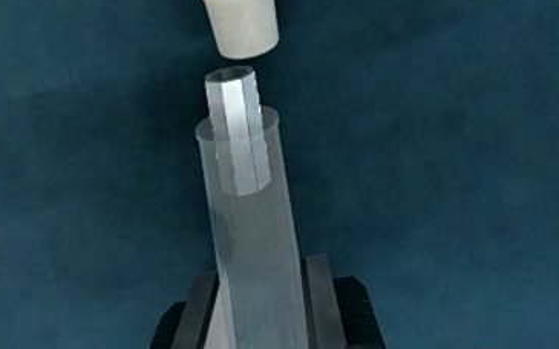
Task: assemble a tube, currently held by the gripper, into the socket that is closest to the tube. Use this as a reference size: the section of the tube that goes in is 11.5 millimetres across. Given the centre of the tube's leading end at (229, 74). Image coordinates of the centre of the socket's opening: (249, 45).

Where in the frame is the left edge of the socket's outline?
(223, 52)
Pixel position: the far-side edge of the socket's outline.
(246, 36)
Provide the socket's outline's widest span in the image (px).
53
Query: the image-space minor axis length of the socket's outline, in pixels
20
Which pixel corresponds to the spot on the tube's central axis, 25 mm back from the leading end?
(246, 184)
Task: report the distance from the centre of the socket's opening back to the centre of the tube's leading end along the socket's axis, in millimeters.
5
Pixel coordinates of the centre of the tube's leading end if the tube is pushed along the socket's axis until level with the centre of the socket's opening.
(225, 55)
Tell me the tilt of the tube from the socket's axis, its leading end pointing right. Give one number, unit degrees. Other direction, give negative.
3
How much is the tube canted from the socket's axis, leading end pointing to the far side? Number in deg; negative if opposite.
8
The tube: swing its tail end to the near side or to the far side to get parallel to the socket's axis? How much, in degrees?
8° to the far side
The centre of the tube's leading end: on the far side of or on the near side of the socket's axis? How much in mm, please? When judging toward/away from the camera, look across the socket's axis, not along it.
2 mm to the near side
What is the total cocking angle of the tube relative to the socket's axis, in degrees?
8
